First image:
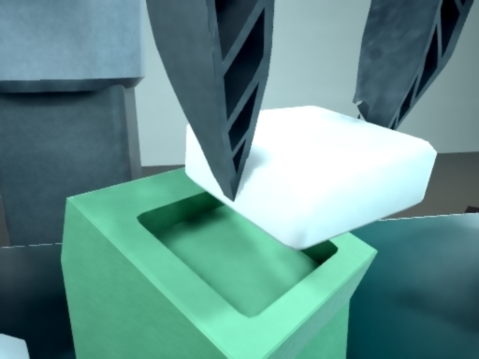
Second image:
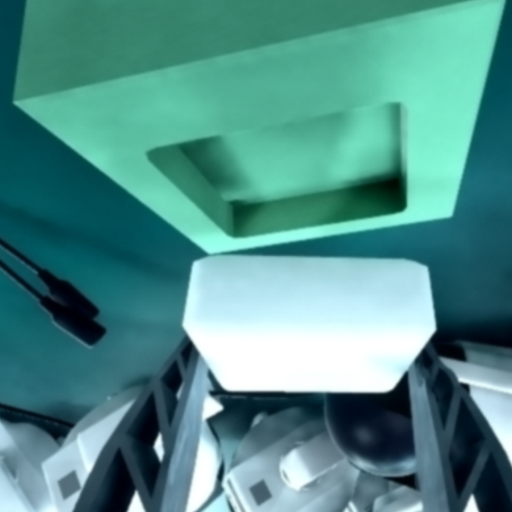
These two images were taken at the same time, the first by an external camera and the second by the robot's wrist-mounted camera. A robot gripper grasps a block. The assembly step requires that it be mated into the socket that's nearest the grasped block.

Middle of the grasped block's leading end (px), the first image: [301, 193]
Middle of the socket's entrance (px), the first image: [244, 233]
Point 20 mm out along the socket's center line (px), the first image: [260, 189]
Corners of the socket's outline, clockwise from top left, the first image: [132, 216], [240, 179], [341, 248], [249, 322]
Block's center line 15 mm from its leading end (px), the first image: [308, 148]
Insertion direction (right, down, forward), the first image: [-0.28, 0.84, 0.47]
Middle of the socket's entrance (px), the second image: [297, 187]
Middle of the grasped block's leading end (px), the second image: [310, 299]
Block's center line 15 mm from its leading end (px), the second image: [309, 348]
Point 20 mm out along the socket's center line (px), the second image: [302, 254]
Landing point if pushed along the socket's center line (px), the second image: [303, 211]
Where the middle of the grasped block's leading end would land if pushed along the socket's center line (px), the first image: [272, 259]
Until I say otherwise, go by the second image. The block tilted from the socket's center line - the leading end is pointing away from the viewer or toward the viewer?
Away
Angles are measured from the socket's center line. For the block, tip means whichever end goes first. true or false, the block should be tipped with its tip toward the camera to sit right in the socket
true
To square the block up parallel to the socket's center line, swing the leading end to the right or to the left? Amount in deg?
5° left
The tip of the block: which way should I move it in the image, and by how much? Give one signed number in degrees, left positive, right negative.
5°
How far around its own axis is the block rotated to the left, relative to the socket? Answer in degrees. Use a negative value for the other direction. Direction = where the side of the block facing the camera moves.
-14
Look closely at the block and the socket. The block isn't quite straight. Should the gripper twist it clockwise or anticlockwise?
anticlockwise
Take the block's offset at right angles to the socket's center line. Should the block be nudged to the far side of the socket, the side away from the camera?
No
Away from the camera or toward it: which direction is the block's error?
Away from the camera.
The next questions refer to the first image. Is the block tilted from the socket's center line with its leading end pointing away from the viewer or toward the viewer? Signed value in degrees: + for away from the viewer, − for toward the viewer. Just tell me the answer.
-3
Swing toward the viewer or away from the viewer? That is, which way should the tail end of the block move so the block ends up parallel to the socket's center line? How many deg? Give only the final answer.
3° toward
